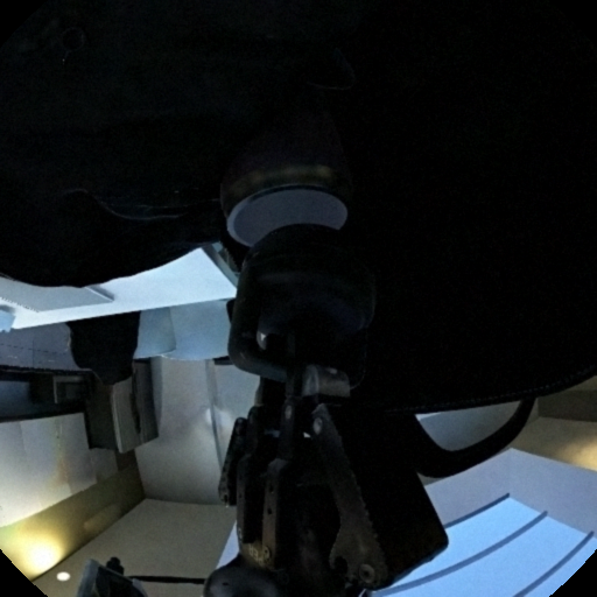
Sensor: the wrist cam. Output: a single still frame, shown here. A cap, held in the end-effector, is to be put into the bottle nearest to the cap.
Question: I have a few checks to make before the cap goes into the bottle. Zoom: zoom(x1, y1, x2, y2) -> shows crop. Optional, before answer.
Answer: zoom(200, 140, 410, 350)
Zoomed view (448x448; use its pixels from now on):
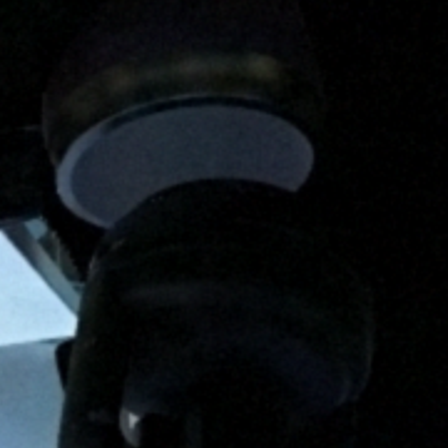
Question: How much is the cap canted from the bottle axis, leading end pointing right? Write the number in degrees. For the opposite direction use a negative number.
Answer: 11
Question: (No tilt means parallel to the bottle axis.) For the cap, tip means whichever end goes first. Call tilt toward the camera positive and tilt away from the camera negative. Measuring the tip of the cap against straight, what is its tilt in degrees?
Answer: -21°
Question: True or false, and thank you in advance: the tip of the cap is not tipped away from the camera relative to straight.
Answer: False
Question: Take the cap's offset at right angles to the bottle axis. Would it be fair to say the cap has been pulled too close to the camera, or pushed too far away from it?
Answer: pushed
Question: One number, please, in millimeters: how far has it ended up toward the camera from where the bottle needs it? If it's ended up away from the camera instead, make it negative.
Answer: -7.5 mm
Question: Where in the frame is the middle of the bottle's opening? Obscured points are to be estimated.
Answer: (192,178)
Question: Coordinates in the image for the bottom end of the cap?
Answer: (232,272)
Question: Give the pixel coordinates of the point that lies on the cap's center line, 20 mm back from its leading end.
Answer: (226,330)
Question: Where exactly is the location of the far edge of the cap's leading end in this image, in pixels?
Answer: (232,340)
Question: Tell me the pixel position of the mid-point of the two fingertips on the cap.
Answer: (203,404)
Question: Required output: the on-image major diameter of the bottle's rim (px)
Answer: 244
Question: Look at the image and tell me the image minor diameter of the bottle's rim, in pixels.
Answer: 123
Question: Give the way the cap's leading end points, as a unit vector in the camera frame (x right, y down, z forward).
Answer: [0.10, -0.83, 0.55]
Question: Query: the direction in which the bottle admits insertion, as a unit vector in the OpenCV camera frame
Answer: [-0.13, -0.96, 0.24]
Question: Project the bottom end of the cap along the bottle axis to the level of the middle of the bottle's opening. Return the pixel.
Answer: (219,187)
